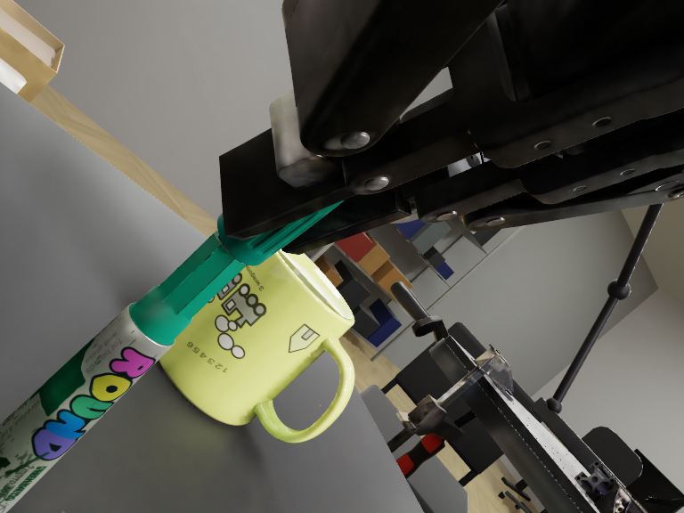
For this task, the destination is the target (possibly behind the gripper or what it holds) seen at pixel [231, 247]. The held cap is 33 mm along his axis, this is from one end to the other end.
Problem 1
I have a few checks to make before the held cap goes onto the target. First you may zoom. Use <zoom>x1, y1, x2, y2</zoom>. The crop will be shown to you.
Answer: <zoom>180, 180, 280, 280</zoom>
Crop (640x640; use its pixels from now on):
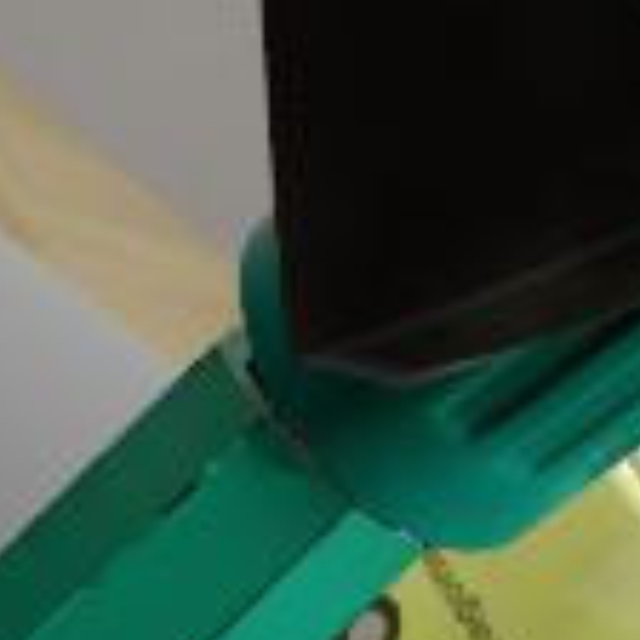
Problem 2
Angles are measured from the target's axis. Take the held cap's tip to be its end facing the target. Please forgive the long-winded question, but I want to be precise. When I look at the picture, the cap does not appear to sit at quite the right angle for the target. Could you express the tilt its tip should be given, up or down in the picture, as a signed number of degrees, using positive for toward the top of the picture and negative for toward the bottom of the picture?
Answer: -6.5°
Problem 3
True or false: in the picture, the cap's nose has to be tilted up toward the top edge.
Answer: False
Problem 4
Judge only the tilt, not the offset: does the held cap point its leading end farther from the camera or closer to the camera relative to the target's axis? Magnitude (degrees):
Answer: farther, 21.1°
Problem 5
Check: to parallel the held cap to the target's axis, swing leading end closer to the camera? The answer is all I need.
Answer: yes
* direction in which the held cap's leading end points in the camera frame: [-0.76, 0.48, 0.43]
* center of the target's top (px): [331, 436]
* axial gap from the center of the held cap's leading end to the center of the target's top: 3.7 mm
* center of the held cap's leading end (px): [395, 376]
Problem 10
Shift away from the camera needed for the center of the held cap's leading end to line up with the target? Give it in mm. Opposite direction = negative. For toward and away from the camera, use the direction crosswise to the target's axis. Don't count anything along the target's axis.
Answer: -0.4
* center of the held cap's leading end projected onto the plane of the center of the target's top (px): [333, 435]
